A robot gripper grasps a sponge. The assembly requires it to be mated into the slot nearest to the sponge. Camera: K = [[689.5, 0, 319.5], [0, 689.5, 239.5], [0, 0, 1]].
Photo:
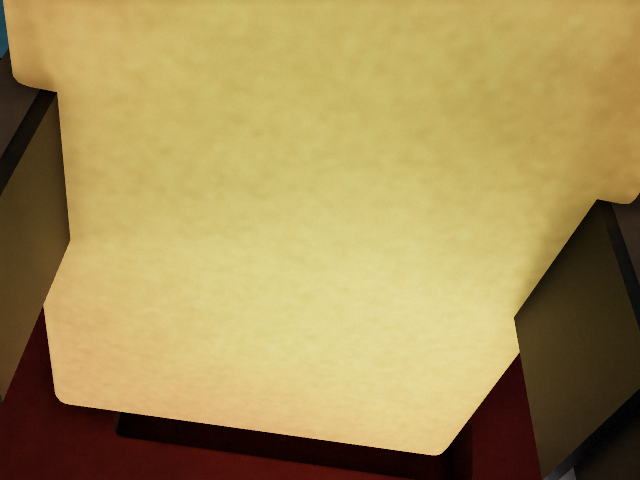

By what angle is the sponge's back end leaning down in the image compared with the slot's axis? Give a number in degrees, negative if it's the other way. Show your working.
Leading end at (260, 382)
50 mm back along its center line: (308, 183)
If it were straight, that would be at (318, 268)
The difference has a component of 90.4 px up in the image
At about 7.13 px/mm, that's 90.4 / 7.13 = 12.7 mm
Its back end leans asin(12.7 / 50) = 15° that way, so its leading end points down in the image
Answer: -15
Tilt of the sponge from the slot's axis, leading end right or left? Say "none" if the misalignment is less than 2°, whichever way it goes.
none
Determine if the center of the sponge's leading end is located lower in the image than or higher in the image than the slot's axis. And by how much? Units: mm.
Higher, 1.7 mm
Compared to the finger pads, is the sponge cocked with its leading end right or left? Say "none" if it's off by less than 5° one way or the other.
none
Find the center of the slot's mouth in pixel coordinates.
(304, 405)
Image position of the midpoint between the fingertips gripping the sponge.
(323, 152)
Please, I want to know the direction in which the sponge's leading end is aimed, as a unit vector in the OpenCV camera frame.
[-0.19, 0.66, 0.73]
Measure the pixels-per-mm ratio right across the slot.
5.1
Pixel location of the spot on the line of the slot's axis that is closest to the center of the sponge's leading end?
(312, 395)
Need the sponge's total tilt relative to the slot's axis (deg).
15°
